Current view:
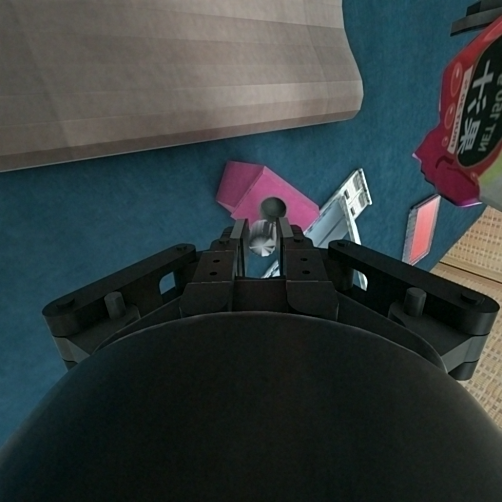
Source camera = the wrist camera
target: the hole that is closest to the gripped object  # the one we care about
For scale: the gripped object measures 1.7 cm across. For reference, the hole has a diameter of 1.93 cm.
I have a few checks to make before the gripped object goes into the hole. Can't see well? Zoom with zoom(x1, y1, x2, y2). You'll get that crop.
zoom(200, 170, 300, 270)
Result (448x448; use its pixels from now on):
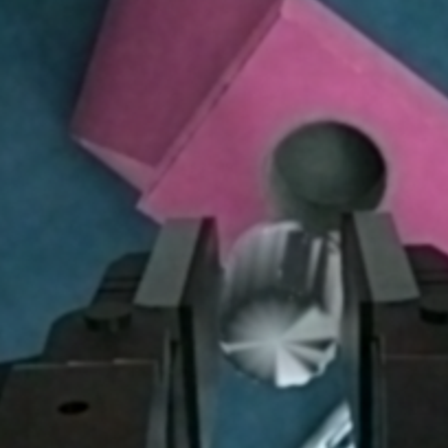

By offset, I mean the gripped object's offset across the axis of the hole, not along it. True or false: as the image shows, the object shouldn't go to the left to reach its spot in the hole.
True

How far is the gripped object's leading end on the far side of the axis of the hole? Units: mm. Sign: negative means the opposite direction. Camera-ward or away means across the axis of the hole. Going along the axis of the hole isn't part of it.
2.6
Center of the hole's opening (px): [326, 177]
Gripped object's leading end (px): [287, 272]
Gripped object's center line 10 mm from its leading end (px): [281, 308]
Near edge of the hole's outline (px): [336, 121]
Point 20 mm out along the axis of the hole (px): [318, 233]
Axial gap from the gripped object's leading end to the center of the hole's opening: 28.2 mm
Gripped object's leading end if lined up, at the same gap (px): [313, 259]
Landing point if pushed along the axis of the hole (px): [303, 189]
